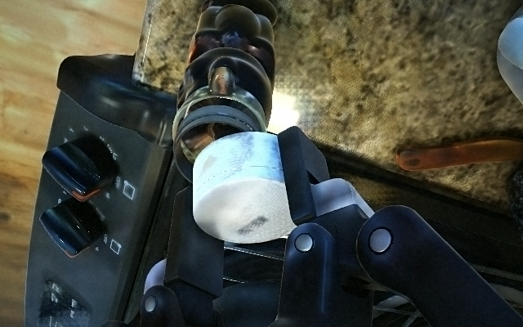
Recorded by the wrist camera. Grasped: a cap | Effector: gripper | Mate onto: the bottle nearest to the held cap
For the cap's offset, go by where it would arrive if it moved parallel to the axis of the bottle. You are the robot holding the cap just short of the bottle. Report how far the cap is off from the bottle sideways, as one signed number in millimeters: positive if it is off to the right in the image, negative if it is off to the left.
+12.5 mm

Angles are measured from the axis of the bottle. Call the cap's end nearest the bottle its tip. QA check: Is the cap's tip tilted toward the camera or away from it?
The tip is tilted 12.0° toward the camera.

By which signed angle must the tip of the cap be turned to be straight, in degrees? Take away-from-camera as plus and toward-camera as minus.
+12.0°

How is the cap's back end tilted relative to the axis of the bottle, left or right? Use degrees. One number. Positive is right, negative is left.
+5.2
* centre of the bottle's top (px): (217, 158)
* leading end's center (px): (249, 171)
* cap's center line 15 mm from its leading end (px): (251, 204)
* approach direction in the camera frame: [-0.01, -0.59, 0.81]
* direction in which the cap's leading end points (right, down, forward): [-0.08, -0.75, 0.66]
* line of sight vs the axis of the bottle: 36.0°
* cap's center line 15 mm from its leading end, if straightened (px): (248, 198)
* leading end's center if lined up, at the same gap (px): (215, 170)
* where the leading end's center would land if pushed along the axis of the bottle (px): (249, 159)
